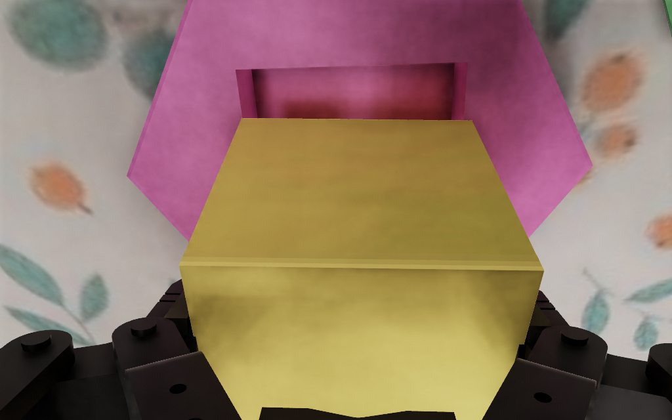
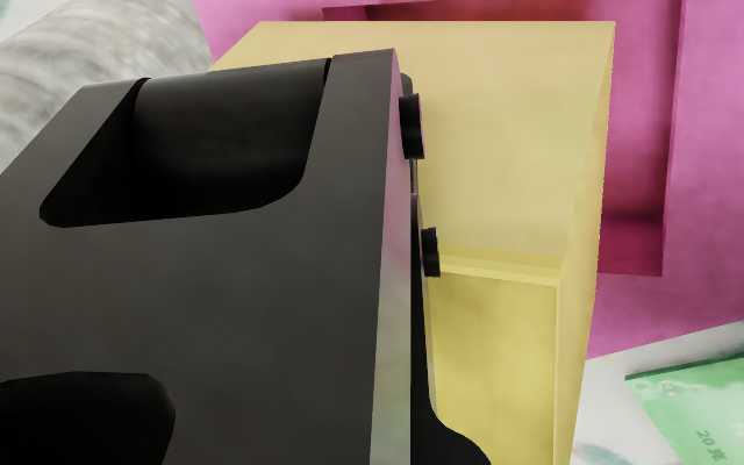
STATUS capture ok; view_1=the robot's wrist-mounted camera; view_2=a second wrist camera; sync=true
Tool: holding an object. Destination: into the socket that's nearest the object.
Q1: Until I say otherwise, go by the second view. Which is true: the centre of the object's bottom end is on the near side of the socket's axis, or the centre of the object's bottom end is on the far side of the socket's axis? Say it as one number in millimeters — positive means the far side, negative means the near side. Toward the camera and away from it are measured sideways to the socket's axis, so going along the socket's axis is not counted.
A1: +5

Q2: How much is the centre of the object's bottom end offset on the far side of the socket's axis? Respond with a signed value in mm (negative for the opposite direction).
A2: +5

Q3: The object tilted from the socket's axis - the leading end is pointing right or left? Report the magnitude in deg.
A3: 1° right

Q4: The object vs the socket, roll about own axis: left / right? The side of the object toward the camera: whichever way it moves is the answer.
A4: Right

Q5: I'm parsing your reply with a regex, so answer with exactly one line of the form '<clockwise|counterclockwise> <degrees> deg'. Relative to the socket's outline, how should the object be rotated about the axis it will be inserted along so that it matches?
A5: counterclockwise 2 deg

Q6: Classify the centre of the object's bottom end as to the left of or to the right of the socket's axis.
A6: Left

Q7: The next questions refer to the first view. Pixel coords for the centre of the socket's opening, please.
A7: [354, 171]

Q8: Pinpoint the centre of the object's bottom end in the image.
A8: [355, 217]

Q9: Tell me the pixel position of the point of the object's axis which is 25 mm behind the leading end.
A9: [355, 265]

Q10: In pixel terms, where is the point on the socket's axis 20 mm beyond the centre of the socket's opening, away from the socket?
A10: [353, 202]

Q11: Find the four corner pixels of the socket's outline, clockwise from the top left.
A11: [234, 69], [469, 61], [452, 255], [262, 258]

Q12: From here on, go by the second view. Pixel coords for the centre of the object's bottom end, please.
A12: [436, 171]

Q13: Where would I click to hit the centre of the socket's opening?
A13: [500, 150]

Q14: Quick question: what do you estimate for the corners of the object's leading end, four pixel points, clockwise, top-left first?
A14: [259, 21], [615, 20], [594, 304], [321, 267]

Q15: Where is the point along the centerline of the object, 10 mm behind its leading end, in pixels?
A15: [424, 197]

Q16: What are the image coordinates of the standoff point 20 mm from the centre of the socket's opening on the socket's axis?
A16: [482, 202]

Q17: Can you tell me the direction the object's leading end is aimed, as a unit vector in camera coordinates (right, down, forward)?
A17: [0.33, -0.62, 0.71]

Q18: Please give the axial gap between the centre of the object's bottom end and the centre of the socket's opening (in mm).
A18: 9

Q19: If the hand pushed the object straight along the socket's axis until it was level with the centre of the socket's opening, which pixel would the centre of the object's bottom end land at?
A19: [446, 149]

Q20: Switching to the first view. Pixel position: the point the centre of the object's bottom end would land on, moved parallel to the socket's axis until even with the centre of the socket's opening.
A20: [355, 203]
